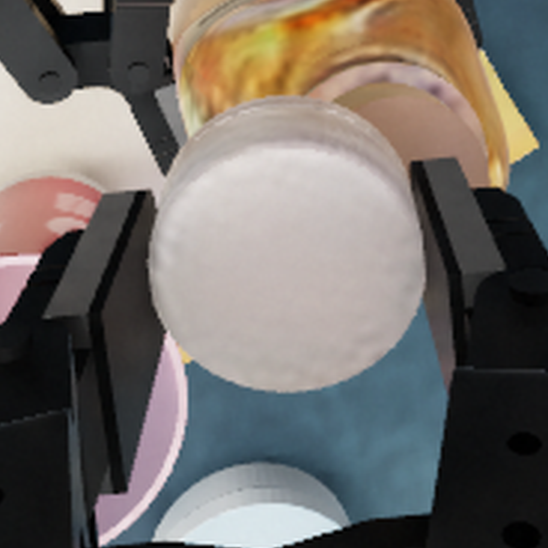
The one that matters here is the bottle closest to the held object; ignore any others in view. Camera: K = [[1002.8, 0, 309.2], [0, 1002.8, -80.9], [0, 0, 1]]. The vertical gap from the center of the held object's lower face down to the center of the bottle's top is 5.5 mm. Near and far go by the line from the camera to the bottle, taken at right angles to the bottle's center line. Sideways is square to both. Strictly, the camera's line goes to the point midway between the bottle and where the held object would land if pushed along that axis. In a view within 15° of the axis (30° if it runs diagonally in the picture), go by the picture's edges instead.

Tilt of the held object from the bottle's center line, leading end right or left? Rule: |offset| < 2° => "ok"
right

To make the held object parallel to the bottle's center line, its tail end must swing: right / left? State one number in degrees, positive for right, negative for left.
10

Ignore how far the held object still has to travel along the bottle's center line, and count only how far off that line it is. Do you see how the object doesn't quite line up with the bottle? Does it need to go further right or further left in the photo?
It needs to go further right.

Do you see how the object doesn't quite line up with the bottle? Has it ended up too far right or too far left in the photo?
It's ended up too far left.

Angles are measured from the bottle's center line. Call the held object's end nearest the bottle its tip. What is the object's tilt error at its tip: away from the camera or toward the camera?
The tip is off by 4° toward the camera.

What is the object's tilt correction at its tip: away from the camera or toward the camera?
The tip needs 4° away from the camera.

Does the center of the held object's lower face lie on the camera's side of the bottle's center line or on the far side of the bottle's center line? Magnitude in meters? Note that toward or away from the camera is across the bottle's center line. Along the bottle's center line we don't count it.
camera's side, 0.009 m
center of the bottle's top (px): (397, 194)
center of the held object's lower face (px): (287, 211)
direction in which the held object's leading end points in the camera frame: [-0.02, -0.23, 0.97]
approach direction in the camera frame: [-0.15, -0.09, 0.98]
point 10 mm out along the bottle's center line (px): (413, 218)
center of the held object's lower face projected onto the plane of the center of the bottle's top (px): (282, 199)
